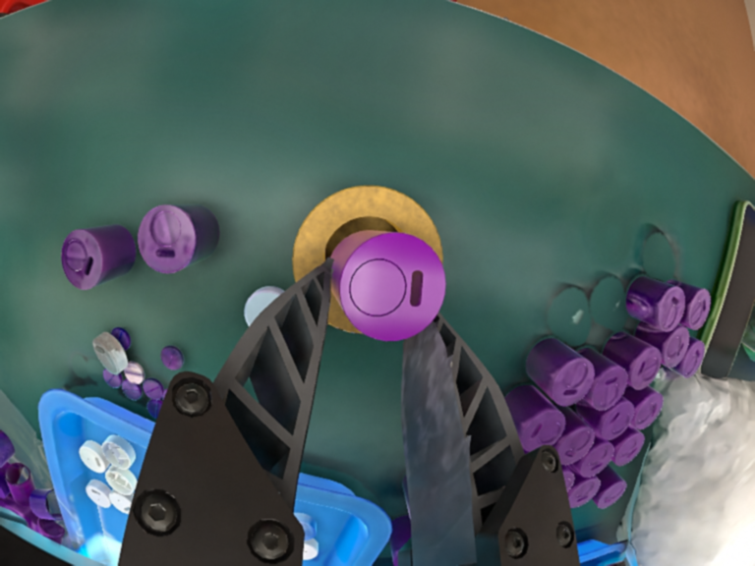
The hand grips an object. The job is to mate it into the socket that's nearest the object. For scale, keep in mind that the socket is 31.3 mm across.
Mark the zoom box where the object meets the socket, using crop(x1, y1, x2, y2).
crop(280, 160, 480, 360)
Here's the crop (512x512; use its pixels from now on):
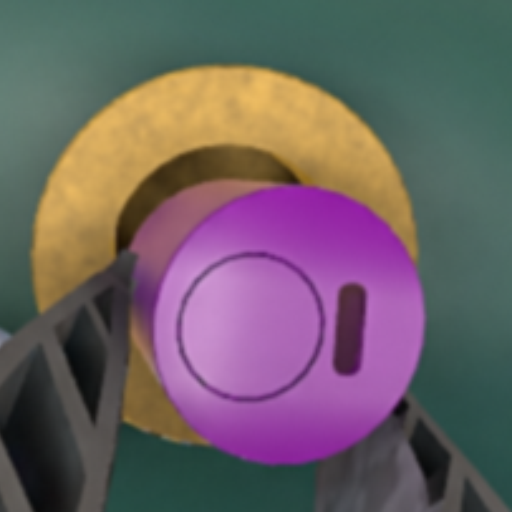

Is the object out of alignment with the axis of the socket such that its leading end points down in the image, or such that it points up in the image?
down

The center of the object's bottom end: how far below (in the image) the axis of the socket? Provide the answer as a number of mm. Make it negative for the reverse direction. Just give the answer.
2.2

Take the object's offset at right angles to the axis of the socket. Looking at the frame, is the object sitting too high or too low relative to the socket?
Too low

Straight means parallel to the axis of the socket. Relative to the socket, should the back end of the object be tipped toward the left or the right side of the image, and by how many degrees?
Toward the left side, 8 degrees

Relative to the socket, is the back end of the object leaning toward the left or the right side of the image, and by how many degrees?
Toward the right side, 8 degrees
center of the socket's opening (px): [227, 263]
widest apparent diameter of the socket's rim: 236 px
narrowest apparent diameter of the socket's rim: 230 px
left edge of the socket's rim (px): [109, 265]
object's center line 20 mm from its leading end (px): [268, 312]
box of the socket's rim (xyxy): [109, 144, 343, 376]
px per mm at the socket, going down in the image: 7.4
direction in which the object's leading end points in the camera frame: [-0.23, -0.16, 0.96]
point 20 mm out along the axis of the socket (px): [241, 291]
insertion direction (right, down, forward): [-0.10, -0.22, 0.97]
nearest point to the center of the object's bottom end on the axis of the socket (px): [231, 270]
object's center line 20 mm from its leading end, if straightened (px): [243, 322]
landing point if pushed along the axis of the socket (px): [224, 279]
